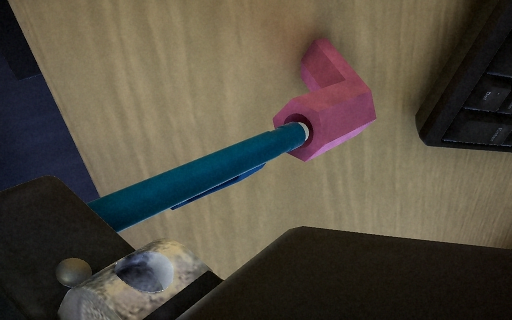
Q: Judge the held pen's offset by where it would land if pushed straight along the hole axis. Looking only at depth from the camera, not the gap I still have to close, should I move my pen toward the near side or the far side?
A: Toward the far side.

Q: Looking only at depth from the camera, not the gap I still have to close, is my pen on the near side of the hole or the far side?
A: It's on the near side.
